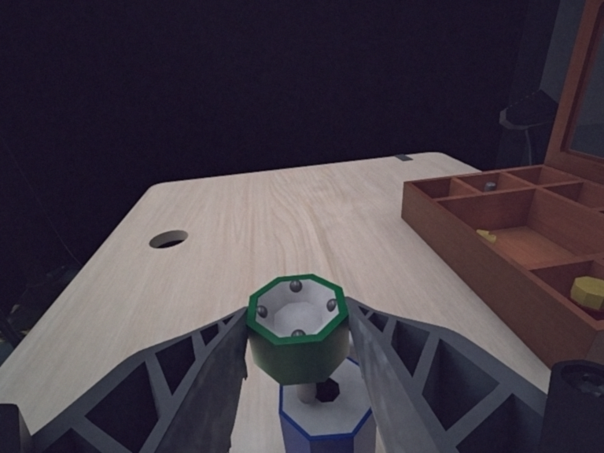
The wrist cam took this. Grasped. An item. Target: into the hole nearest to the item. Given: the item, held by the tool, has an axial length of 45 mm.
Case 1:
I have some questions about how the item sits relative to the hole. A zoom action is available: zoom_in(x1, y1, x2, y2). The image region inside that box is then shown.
zoom_in(250, 330, 360, 440)
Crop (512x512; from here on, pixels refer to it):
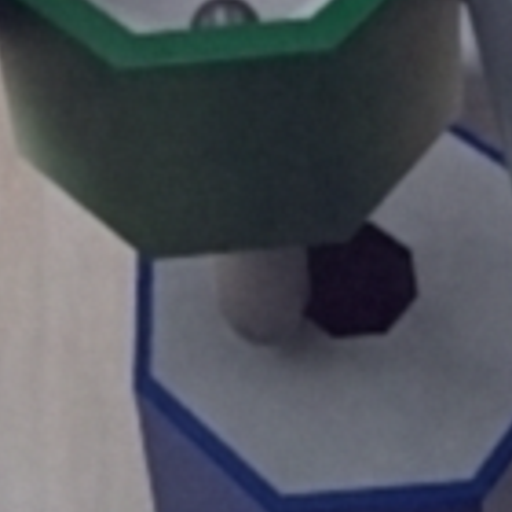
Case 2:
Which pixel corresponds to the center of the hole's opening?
(353,277)
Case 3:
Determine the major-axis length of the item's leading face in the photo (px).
82 px
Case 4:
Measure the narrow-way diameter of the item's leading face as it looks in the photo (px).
76 px
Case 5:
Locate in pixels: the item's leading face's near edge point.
(266,353)
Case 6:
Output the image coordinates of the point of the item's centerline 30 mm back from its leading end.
(234,42)
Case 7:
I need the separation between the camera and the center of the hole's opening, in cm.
13.8 cm
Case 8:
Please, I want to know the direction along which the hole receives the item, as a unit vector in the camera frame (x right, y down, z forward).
[0.08, 0.89, 0.46]
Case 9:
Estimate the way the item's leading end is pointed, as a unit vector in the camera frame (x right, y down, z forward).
[0.08, 0.88, 0.47]
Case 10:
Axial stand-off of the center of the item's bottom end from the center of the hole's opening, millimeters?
1.3 mm
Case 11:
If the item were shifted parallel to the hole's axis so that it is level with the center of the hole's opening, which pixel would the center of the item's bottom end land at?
(265,324)
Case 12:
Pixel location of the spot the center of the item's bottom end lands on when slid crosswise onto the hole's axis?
(353,266)
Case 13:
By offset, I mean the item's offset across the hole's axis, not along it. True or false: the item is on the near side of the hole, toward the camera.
True
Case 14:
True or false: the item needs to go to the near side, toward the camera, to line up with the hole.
False
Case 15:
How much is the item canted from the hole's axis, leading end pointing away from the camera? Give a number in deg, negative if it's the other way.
1
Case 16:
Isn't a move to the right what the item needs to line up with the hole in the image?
Yes
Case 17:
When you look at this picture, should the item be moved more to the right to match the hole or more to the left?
right
